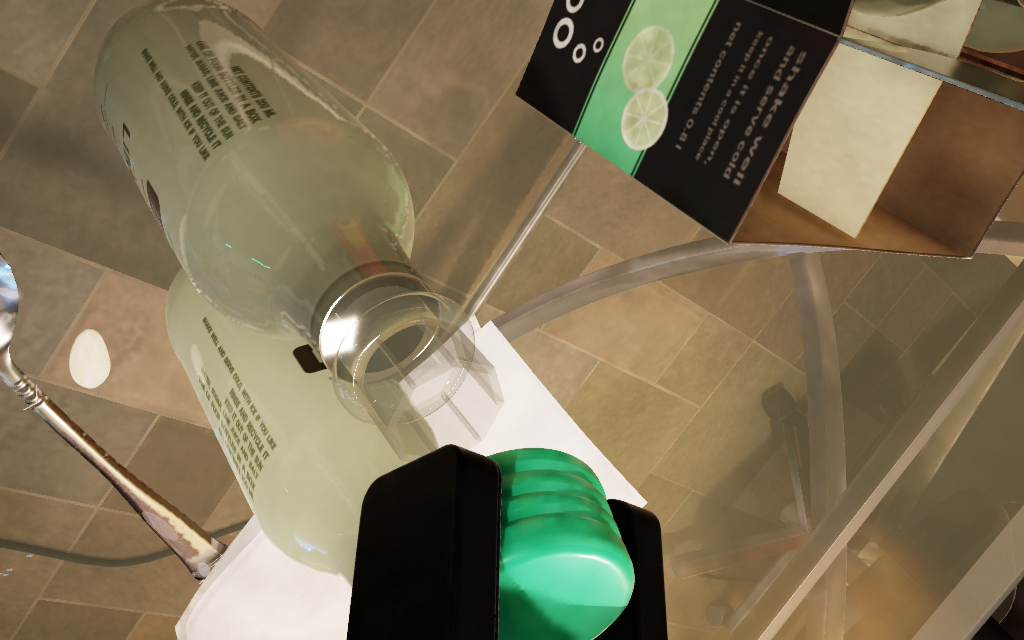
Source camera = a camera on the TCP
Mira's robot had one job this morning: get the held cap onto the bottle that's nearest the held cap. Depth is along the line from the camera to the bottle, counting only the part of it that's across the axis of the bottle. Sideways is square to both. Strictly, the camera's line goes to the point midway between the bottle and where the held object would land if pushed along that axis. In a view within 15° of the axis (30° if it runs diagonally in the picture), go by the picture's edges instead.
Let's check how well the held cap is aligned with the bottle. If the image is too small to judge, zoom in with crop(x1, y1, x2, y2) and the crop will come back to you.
crop(320, 280, 680, 640)
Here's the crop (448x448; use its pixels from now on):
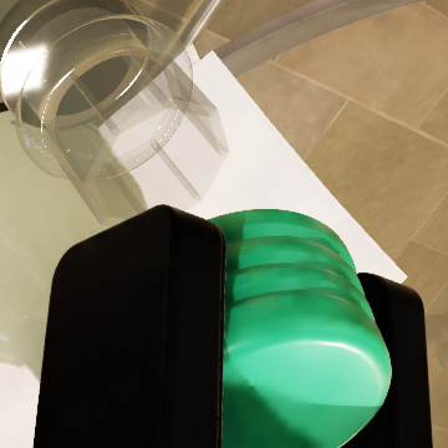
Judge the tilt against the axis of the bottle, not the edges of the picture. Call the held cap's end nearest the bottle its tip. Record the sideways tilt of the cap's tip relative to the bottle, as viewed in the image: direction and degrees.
Right, 16°
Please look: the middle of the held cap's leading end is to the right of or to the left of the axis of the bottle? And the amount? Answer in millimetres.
1 mm left
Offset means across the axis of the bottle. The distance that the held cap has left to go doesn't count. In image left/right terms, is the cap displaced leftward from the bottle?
Yes
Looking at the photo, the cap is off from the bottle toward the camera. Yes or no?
Yes
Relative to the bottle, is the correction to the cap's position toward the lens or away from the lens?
Away from the lens
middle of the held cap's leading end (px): (237, 285)
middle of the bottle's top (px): (159, 166)
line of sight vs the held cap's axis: 52 degrees
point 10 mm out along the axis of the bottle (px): (196, 214)
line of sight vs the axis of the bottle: 46 degrees
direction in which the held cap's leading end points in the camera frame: [-0.23, -0.62, 0.75]
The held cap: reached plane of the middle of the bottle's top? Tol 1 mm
no
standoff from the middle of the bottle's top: 23 mm
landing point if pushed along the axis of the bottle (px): (147, 169)
